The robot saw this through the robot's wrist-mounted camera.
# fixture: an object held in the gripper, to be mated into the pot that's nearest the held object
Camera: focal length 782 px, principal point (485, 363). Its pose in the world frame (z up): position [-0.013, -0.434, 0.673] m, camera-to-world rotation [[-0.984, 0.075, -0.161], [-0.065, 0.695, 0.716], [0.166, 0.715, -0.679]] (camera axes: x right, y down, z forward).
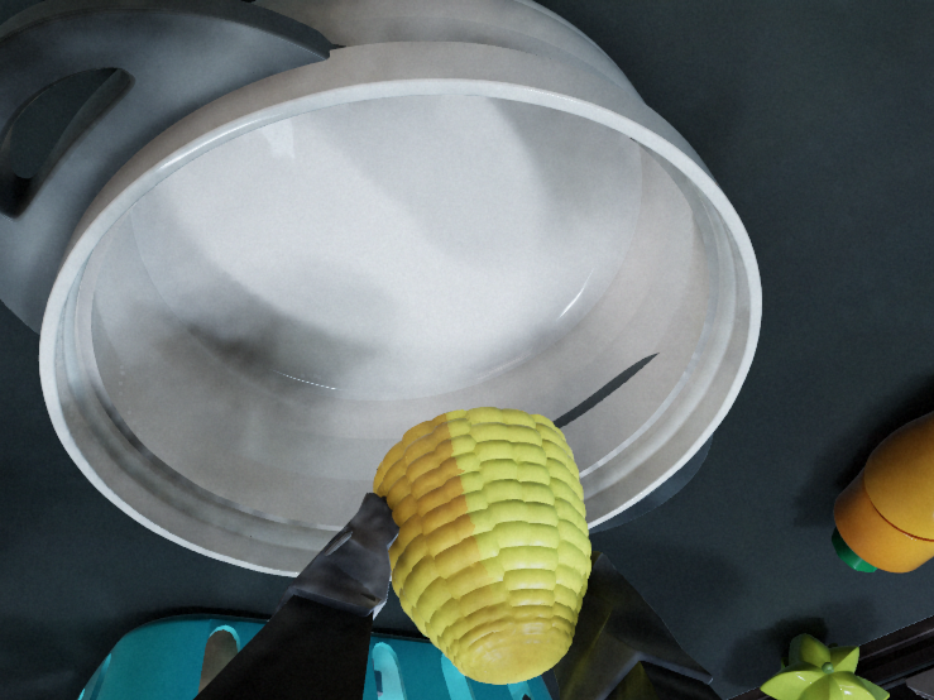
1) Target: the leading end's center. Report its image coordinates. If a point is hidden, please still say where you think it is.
(472, 469)

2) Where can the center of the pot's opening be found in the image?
(426, 407)

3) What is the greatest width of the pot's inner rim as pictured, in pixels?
699 px

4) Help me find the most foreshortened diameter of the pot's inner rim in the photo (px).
473 px

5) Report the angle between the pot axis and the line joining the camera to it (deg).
49.5°

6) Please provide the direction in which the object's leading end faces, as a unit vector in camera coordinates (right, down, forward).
[-0.19, -0.68, 0.71]

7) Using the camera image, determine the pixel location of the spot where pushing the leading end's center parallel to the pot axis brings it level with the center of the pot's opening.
(470, 461)

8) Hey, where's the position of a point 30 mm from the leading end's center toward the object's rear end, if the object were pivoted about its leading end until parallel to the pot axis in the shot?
(501, 621)

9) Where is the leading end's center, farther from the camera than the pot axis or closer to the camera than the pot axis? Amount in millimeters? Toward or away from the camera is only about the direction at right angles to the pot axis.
Farther, 17.6 mm

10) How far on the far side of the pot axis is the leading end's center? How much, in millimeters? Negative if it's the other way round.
+17.6

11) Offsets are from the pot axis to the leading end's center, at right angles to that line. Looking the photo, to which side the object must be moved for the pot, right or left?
Left

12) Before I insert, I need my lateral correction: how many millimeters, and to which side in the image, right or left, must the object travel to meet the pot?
6.1 mm, left

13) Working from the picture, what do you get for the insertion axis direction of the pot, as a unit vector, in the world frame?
[0.00, 0.00, -1.00]

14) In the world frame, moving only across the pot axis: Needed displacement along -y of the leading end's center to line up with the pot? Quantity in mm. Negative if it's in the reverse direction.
+16.6

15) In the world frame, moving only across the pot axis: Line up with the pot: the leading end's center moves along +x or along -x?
+x

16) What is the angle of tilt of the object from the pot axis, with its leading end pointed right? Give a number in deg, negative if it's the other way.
-1.5

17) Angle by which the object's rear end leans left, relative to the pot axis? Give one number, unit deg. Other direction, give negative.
-1.5

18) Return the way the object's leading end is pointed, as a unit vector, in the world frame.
[0.02, 0.05, -1.00]

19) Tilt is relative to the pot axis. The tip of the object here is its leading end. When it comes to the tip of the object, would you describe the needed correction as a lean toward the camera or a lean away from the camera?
Toward

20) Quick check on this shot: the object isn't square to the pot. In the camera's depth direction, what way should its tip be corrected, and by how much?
Toward the camera, 2.7°

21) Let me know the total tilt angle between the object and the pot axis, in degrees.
3.1°
